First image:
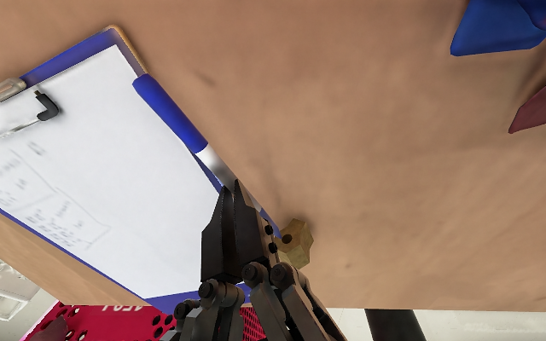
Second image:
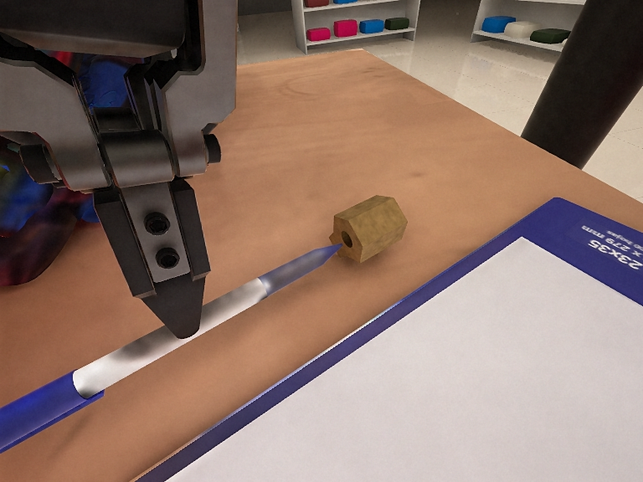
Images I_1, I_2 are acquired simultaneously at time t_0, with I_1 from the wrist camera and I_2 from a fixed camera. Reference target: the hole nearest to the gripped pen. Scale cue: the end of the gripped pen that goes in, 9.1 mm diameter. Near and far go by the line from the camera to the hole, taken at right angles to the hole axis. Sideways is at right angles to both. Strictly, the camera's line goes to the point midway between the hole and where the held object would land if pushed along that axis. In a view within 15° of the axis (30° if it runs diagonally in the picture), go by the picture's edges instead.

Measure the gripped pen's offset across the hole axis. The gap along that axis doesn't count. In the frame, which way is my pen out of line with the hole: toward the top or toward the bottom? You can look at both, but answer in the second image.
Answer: bottom

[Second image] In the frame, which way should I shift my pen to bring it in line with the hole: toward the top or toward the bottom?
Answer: top

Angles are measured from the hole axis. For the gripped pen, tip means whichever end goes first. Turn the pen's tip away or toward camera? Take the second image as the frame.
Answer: toward

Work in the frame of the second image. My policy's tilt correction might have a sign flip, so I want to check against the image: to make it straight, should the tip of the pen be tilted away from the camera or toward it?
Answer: The tip should be tilted toward the camera.

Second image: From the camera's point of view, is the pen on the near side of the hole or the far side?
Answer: The near side.
